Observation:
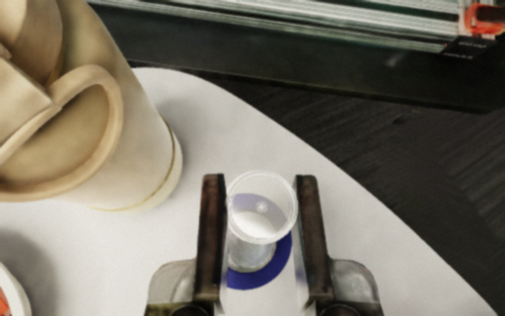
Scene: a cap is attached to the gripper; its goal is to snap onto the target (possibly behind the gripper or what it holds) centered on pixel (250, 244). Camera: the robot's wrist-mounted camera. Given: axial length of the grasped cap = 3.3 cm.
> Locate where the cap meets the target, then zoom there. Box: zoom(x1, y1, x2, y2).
zoom(150, 90, 360, 300)
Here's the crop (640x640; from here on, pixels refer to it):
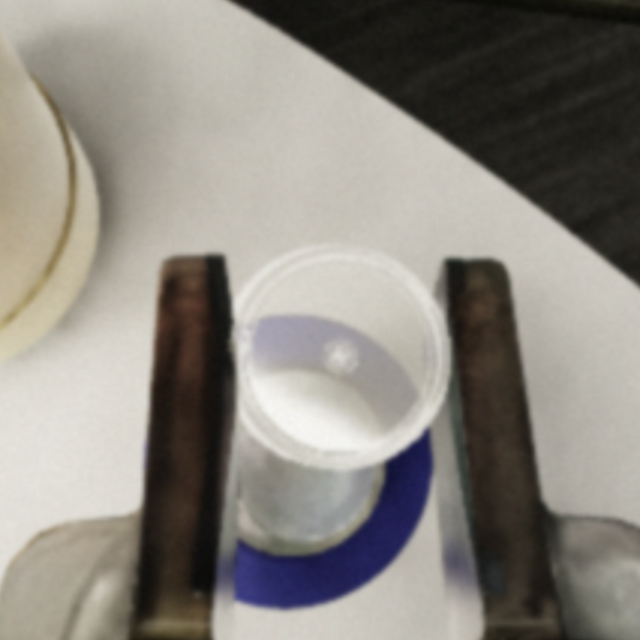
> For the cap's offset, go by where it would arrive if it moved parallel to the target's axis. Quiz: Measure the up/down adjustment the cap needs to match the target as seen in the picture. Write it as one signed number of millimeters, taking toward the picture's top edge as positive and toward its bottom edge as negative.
-14.2 mm
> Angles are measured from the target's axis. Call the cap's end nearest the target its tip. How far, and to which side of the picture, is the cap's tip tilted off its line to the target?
3.0° to the right
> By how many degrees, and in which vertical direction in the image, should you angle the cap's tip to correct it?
4.2° down
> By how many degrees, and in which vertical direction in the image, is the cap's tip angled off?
4.2° up
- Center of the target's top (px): (305, 470)
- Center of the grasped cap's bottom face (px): (330, 354)
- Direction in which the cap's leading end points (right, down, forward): [-0.01, 0.14, 0.99]
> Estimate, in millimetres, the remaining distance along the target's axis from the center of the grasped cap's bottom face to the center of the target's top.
Hard to tell when looking along the axis: about 0 to 6 mm. A look from the side would settle it.
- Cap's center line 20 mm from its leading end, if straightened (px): (345, 341)
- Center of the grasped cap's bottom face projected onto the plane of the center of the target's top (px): (328, 356)
